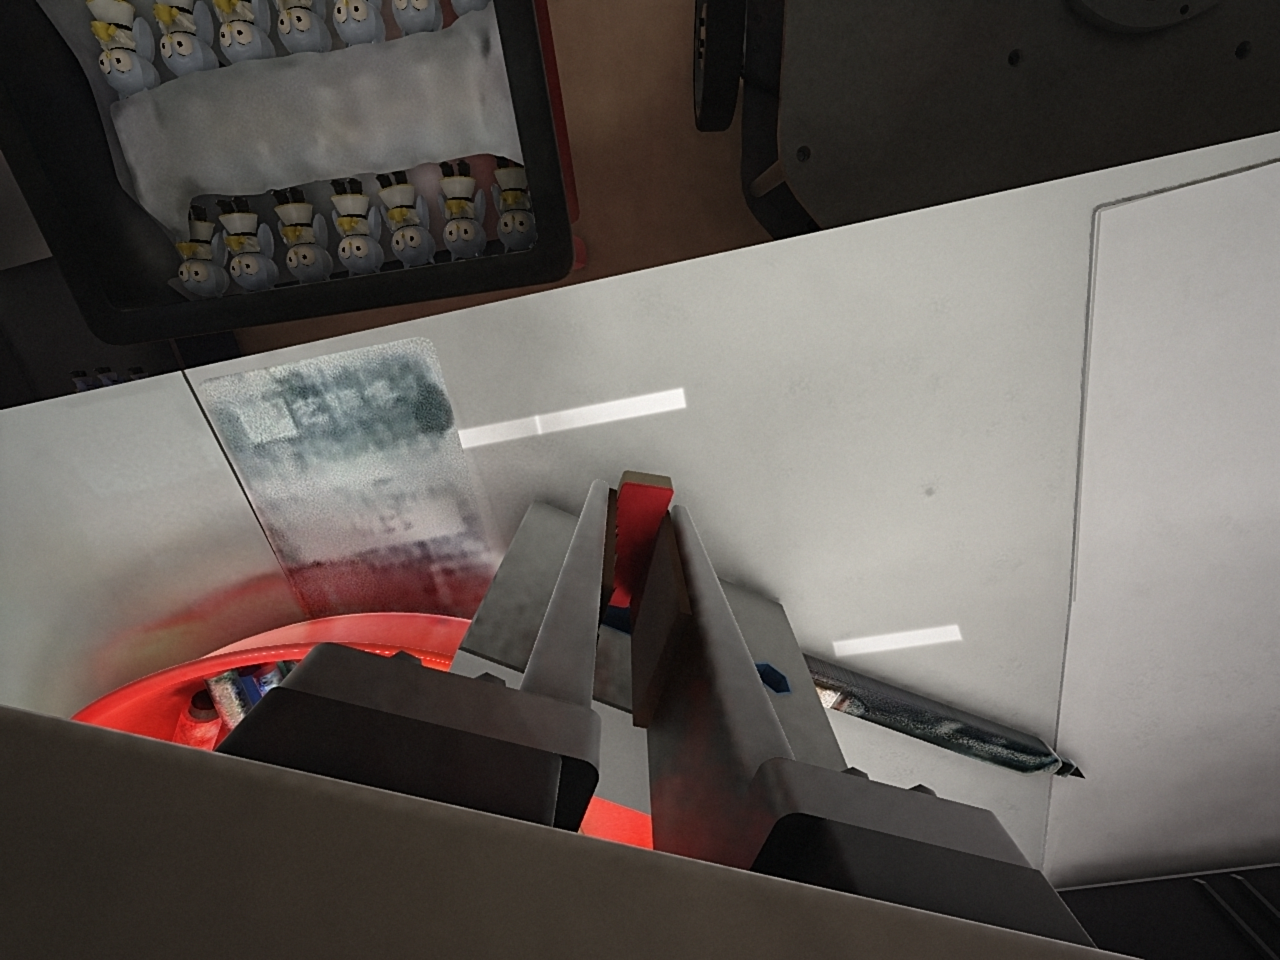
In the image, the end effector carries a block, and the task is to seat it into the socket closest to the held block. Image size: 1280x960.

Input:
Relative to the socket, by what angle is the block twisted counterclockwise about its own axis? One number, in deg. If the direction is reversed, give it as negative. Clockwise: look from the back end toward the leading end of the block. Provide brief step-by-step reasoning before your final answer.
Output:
Across its leading end, its midline runs from (584, 589) to (626, 600)
Matched to the socket, that would run from (584, 589) to (626, 601)
So it's rolled about 1° counterclockwise
So: 1
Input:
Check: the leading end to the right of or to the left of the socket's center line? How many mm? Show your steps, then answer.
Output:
Leading end at (605, 595), socket at (615, 615)
Gap along the axis ≈ 5.4 mm
Pushed straight in, it lands at (597, 611)
Its miss has a component of 18.1 px left
Scale that way ≈ 3.82 px/mm
Offset = 18.1 / 3.82 = 4.7 mm
So: Left, 4.7 mm
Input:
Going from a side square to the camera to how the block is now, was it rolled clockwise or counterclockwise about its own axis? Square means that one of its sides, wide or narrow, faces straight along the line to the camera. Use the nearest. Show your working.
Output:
Across its leading end, its midline runs from (584, 589) to (626, 600)
Square to the camera, that would run from (585, 588) to (626, 602)
So it's rolled about 8° counterclockwise
So: Counterclockwise
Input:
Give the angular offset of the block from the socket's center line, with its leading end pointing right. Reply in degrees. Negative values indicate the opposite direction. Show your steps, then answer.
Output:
Leading end at (605, 595)
30 mm back along its center line: (642, 491)
If it were straight, that would be at (656, 498)
The difference has a component of 15.7 px left
At about 4.2 px/mm, that's 15.7 / 4.2 = 3.7 mm
Its back end leans asin(3.7 / 30) = 7° that way, so its leading end points right
So: 7
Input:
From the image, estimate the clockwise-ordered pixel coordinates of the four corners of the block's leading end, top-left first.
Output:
(586, 580), (626, 591), (626, 611), (583, 600)
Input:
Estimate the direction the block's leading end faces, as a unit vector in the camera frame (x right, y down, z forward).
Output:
[-0.31, 0.89, 0.32]
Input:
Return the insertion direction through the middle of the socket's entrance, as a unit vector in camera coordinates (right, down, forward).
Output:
[-0.43, 0.84, 0.33]
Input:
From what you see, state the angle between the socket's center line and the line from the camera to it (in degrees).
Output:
57°
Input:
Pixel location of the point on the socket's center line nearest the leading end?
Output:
(624, 599)
